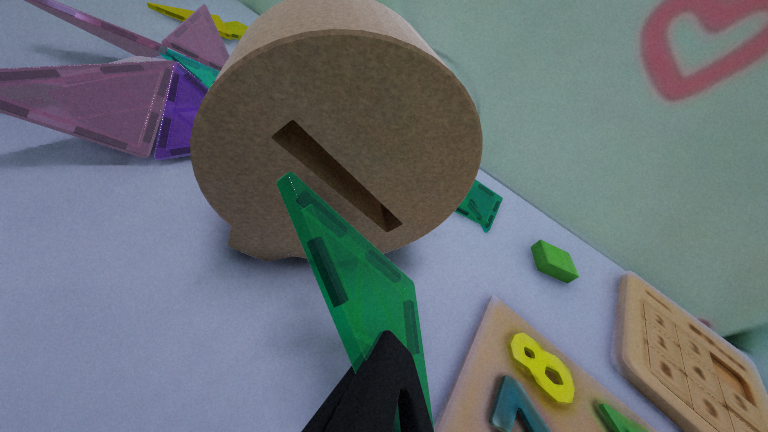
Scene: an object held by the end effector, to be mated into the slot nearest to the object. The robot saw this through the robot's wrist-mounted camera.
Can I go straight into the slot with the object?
Not yet. Swing the object's back end 8.3 deg right and 8.7 deg to the far side, pivoting on its leading end. Then guide it straight in.

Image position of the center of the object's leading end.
[359, 240]

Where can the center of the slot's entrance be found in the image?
[351, 190]

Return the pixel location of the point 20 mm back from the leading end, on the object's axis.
[356, 286]

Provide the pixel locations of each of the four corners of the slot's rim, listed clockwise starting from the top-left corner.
[270, 137], [292, 119], [403, 224], [386, 232]

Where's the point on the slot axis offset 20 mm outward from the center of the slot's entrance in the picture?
[356, 225]

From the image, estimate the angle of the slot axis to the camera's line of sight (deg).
43.5

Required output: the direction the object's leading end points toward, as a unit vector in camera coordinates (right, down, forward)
[-0.03, -0.66, 0.75]

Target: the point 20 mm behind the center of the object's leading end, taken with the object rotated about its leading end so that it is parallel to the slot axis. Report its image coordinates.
[366, 290]

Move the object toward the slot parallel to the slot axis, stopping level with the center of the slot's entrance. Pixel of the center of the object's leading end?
[352, 189]
